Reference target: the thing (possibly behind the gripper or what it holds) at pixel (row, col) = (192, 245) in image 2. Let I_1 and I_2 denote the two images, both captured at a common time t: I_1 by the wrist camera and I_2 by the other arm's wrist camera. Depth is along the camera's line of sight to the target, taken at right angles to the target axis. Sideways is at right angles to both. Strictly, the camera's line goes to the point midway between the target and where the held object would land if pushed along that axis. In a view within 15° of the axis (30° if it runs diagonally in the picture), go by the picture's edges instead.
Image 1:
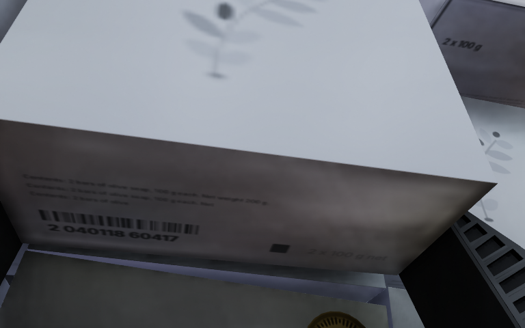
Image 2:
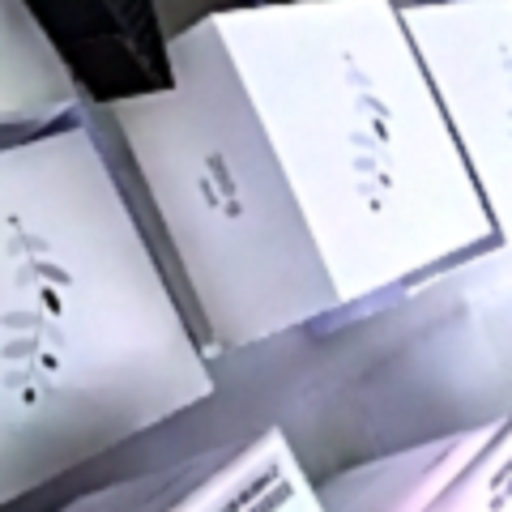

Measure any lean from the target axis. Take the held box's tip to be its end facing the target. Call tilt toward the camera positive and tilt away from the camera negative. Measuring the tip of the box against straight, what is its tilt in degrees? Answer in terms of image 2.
+3°

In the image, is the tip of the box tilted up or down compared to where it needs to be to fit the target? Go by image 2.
up

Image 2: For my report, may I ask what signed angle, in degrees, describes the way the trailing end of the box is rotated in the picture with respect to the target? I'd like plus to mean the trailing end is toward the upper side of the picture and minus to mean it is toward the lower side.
-2°

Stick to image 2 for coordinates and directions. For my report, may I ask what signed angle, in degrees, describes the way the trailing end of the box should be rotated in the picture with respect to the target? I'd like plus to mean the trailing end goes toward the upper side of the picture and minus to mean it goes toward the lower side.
+2°

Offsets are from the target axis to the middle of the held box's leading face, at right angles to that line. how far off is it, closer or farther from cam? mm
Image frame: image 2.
farther, 1.1 mm

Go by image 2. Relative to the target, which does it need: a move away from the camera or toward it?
toward

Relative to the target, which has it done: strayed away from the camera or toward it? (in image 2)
away
